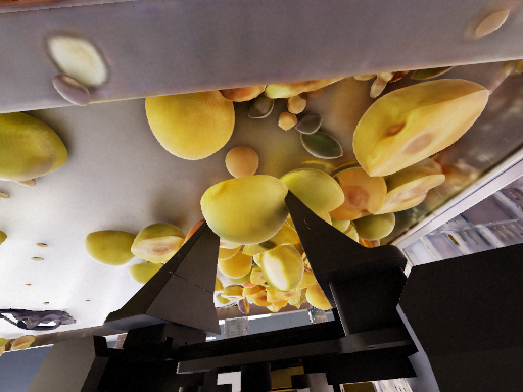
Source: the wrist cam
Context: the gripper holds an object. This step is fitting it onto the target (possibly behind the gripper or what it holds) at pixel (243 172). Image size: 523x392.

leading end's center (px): [246, 201]
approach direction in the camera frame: [-0.13, -0.79, 0.60]
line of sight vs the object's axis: 54 degrees
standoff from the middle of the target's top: 33.8 mm
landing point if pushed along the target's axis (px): [243, 169]
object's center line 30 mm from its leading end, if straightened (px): [249, 239]

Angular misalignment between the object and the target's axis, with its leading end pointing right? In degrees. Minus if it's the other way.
-1

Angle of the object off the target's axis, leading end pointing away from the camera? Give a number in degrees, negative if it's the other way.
0

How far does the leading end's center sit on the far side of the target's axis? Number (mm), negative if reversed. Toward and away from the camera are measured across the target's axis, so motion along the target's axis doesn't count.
-3.4

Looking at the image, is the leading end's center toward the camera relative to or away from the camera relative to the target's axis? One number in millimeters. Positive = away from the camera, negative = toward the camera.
-3.4
